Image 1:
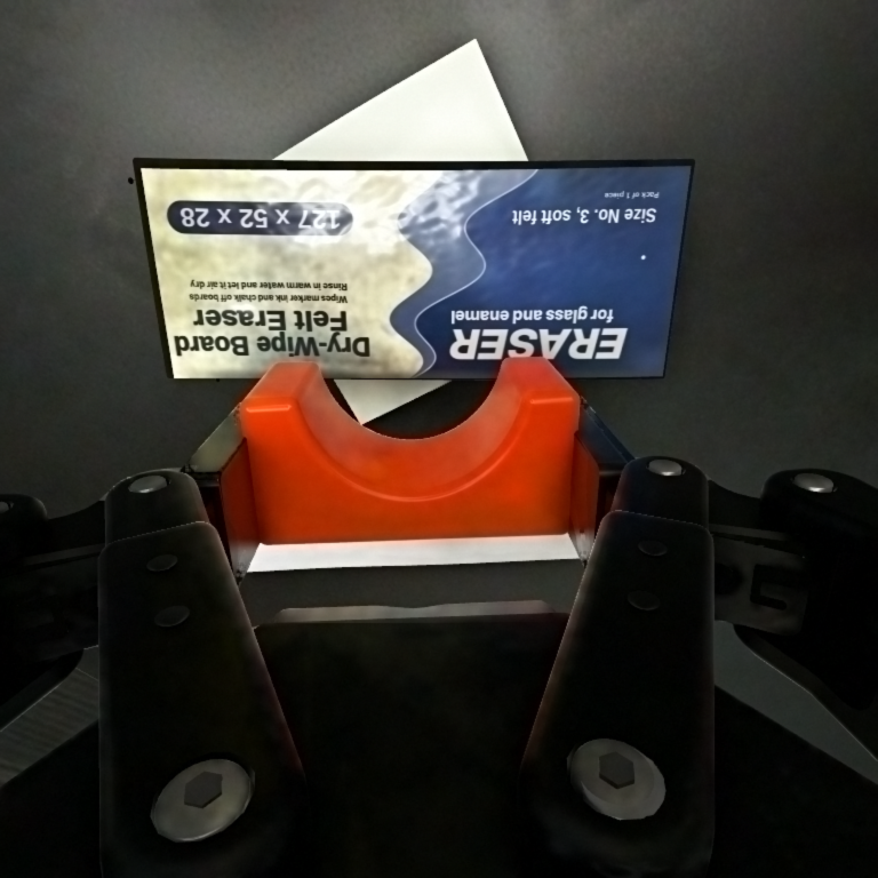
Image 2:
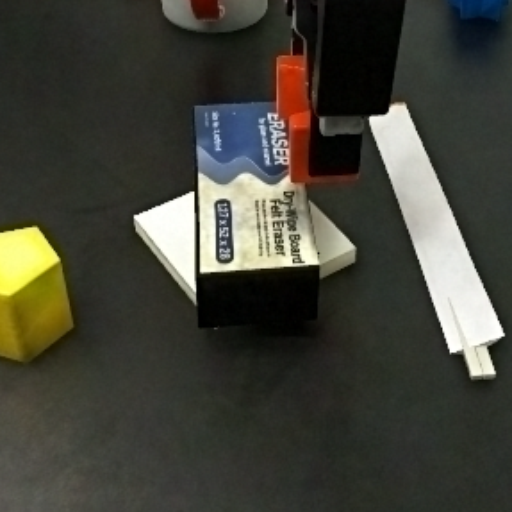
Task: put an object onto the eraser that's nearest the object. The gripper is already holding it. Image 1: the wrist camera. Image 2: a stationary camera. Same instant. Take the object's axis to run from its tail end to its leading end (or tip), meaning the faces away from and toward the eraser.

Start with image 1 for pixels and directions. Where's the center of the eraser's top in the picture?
(414, 277)
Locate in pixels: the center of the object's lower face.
(412, 420)
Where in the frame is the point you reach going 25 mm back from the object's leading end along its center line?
(413, 464)
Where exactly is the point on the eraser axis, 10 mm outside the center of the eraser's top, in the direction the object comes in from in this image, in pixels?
(414, 281)
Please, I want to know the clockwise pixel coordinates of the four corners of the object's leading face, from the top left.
(271, 360), (547, 354), (541, 474), (285, 482)
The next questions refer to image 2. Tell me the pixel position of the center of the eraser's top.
(249, 178)
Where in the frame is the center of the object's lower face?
(315, 143)
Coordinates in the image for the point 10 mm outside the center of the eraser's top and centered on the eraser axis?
(249, 160)
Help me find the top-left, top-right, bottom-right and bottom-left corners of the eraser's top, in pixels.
(191, 105), (291, 100), (322, 270), (195, 279)
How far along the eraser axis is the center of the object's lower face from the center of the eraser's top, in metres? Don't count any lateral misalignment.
0.018 m
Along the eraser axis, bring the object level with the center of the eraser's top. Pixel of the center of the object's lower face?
(314, 174)
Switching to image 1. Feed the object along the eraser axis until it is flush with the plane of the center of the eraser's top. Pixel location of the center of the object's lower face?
(413, 398)
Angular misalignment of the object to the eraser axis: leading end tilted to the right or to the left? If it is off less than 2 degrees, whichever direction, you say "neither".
neither
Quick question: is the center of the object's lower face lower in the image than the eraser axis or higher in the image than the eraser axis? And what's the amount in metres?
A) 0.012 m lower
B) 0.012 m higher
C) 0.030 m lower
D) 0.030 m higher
C
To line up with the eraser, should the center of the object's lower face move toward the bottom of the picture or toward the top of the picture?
Up
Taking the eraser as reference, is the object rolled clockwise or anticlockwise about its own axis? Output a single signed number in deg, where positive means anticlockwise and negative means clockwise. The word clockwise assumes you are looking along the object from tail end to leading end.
0.8
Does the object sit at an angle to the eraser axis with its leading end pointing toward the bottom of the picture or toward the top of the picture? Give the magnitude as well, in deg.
Up, 0.7 degrees
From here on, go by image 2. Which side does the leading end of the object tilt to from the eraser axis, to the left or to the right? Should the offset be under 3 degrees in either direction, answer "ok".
ok
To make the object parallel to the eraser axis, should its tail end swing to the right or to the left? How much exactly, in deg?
Left, 0.6 degrees
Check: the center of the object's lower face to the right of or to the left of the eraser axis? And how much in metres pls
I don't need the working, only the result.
Right, 0.030 m
